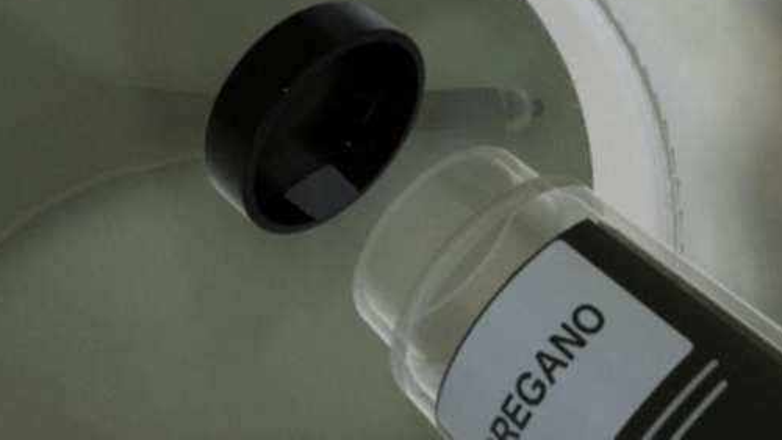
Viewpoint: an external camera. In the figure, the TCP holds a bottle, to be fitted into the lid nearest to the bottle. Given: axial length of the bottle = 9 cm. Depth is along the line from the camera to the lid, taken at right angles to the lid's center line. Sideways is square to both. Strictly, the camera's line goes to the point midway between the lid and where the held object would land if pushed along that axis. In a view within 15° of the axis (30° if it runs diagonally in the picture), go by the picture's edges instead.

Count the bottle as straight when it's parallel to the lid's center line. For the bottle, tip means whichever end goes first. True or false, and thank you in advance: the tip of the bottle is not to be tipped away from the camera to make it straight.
True

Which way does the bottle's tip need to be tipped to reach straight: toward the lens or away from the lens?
Toward the lens, by 10°.

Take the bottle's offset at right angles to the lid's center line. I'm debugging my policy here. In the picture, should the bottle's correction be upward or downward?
Upward
